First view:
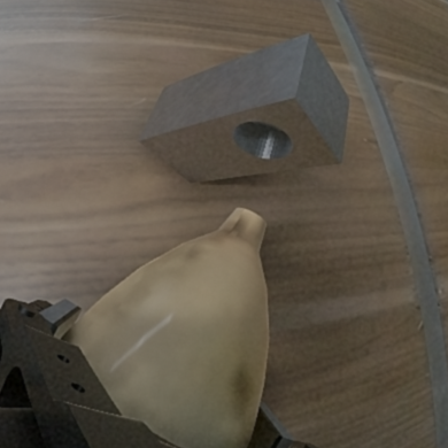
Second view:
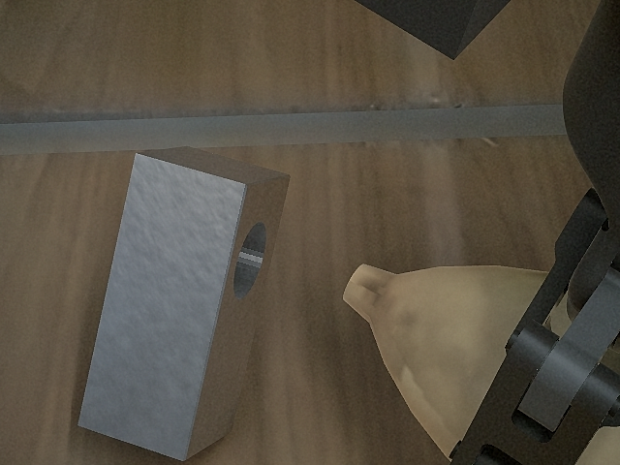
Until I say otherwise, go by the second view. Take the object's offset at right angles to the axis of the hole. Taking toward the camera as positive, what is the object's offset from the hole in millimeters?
-3 mm
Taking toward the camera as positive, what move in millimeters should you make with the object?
3 mm
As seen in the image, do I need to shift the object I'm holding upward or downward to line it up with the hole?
downward
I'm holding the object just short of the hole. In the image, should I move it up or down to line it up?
down
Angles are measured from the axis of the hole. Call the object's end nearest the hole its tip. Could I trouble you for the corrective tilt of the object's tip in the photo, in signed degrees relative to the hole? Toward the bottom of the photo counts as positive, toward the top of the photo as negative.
+13°
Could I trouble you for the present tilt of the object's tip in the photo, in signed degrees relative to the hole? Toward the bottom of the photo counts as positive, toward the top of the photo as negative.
-13°
